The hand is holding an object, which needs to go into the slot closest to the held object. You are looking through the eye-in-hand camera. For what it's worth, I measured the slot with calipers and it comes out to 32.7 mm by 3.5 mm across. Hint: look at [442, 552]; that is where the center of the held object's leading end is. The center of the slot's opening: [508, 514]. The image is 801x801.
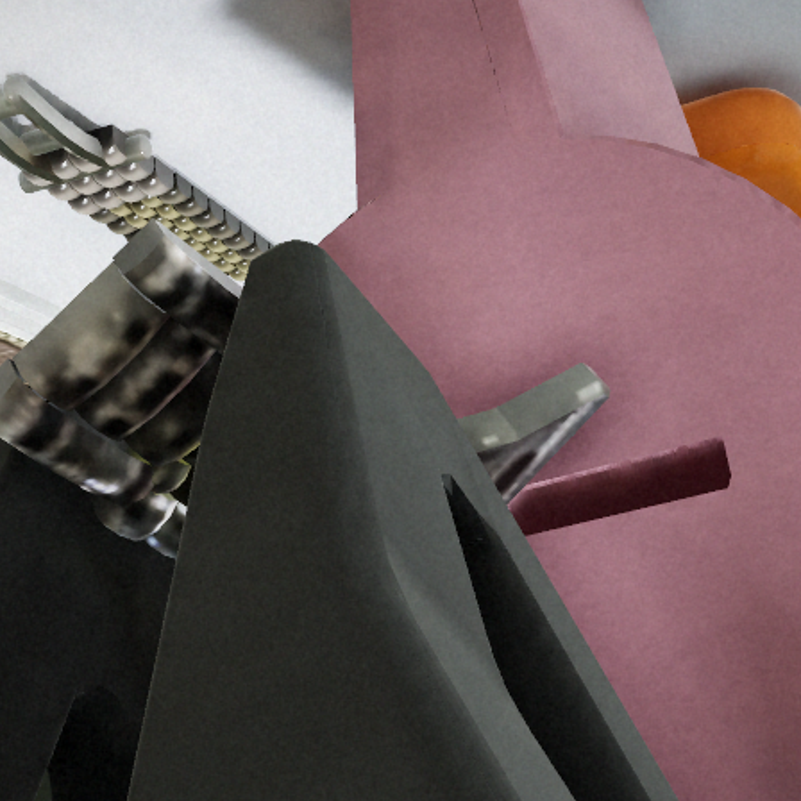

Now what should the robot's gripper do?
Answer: Tilt the object's back end 4° toward the bottom of the picture and 8° to the near side, pivoting on its leading end. Roll it 32° clockwise, as seen from its back end. Move the object 3.9 mm toward the top of the picture. Then slide it straight in.
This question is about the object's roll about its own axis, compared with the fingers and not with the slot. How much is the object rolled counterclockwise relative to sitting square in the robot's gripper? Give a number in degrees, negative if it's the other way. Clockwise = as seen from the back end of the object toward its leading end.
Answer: 19
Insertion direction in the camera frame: [0.55, 0.33, 0.77]
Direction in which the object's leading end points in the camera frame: [0.62, 0.42, 0.66]
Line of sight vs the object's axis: 37°
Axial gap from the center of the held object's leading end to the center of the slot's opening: 6.9 mm
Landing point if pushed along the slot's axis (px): [488, 566]
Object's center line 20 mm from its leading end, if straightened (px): [277, 503]
